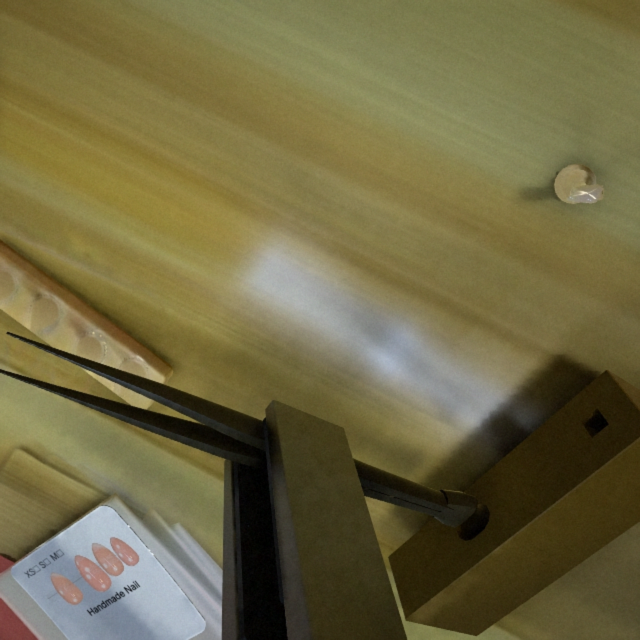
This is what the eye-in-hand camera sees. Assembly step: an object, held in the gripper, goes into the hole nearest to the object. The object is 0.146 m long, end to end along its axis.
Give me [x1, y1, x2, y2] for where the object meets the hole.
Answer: [360, 420, 550, 610]
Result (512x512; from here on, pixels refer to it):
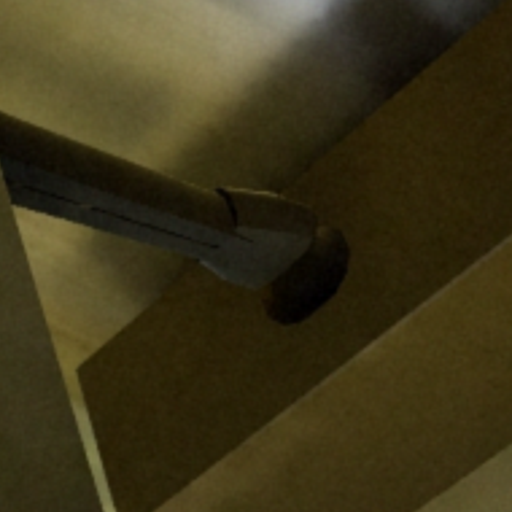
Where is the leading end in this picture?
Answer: x=287, y=250
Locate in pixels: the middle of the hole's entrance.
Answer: x=305, y=276
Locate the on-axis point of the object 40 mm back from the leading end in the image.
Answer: x=33, y=162
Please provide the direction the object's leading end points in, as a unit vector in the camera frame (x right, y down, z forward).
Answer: [0.81, 0.39, 0.45]
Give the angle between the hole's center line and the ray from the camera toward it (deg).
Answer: 43°
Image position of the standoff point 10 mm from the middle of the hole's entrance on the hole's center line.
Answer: x=249, y=257
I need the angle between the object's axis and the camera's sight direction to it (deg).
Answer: 44°
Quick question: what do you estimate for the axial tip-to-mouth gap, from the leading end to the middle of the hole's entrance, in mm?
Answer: 6.9 mm
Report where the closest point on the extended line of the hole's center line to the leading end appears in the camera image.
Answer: x=267, y=263
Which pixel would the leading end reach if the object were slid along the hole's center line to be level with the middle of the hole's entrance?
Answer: x=325, y=263
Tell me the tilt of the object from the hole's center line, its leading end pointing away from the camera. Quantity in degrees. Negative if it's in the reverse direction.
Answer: -1
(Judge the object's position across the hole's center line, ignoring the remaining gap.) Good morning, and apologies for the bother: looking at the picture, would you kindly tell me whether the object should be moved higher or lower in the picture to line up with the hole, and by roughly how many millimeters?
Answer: Lower, by 2.2 mm
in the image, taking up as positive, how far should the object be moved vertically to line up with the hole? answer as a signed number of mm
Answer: -2.2 mm
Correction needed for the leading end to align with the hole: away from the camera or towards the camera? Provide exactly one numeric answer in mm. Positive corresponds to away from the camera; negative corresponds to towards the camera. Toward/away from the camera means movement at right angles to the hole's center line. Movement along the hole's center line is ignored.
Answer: 2.5
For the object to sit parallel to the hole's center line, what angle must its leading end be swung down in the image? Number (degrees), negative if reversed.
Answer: 0
